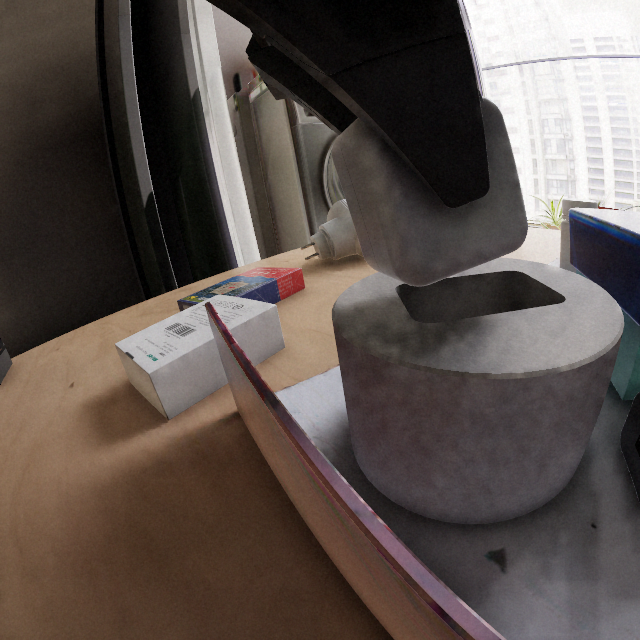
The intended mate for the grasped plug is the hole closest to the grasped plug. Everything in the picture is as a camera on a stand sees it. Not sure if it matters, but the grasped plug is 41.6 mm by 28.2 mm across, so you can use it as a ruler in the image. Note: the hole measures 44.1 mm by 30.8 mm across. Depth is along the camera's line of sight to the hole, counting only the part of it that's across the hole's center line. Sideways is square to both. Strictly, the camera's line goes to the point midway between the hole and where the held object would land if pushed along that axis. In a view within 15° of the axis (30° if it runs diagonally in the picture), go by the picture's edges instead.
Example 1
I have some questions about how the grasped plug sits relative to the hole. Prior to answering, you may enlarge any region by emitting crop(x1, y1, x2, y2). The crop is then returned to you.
crop(280, 120, 640, 480)
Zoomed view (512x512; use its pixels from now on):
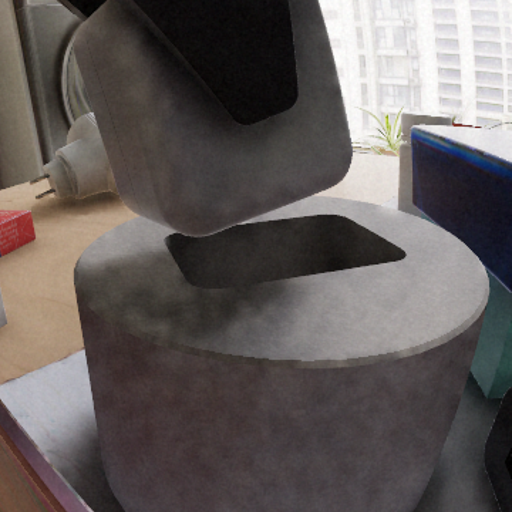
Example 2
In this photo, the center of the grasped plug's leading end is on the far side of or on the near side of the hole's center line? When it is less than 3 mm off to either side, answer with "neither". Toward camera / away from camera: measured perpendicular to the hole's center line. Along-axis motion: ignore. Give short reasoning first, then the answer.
Lower end at (242, 201), hole at (282, 244)
Gap along the axis ≈ 8.4 mm
Pushed straight in, it lands at (243, 243)
Its miss has a component of 0.6 px to the far side
Scale that way ≈ 1.73 px/mm
Offset = 0.6 / 1.73 = 0.3 mm
Answer: neither
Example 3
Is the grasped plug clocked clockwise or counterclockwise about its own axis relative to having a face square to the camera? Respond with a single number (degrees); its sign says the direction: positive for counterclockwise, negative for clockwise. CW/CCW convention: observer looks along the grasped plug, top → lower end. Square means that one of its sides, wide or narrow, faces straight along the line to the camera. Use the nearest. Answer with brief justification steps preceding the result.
Across its lower end, its midline runs from (161, 231) to (309, 177)
Square to the camera, that would run from (154, 219) to (330, 185)
So it's rolled about 30° counterclockwise
Answer: 30
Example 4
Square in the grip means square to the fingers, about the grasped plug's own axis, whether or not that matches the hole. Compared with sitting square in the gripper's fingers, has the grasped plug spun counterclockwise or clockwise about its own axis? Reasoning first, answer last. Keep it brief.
Across its lower end, its midline runs from (161, 231) to (309, 177)
Square in the fingers, that would run from (154, 226) to (322, 180)
So it's rolled about 15° counterclockwise
Answer: Counterclockwise
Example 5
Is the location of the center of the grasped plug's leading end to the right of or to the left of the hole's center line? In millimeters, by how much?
7.7 mm left
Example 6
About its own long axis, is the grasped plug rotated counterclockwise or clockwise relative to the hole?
Counterclockwise
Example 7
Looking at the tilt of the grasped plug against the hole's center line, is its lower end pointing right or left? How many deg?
9° right
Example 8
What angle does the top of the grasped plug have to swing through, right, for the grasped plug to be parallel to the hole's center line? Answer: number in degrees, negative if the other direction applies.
9
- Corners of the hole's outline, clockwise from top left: (159, 234), (337, 212), (416, 257), (193, 292)
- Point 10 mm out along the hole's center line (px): (281, 193)
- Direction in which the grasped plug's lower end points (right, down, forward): [0.31, 0.89, 0.34]
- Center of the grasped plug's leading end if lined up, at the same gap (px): (281, 202)
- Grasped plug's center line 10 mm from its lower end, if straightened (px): (239, 150)
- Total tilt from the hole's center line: 9°
